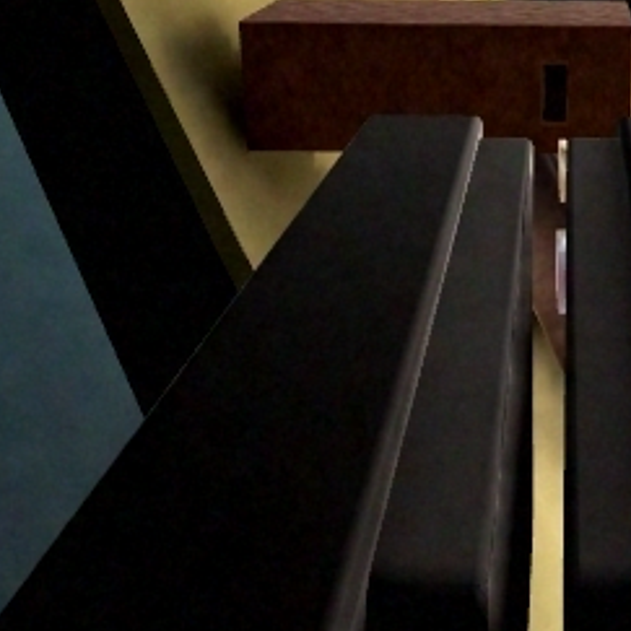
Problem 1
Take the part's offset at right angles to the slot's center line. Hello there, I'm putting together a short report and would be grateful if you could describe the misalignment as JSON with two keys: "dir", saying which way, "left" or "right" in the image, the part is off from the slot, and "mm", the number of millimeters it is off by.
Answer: {"dir": "right", "mm": 1.7}
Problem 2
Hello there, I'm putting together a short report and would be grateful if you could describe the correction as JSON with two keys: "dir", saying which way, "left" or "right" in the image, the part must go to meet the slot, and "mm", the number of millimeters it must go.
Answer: {"dir": "left", "mm": 1.7}
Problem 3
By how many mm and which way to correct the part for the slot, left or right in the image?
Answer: 1.7 mm left
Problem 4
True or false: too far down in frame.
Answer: True
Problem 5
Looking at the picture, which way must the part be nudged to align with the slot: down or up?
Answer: Up
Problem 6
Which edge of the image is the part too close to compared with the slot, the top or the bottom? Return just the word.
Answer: bottom
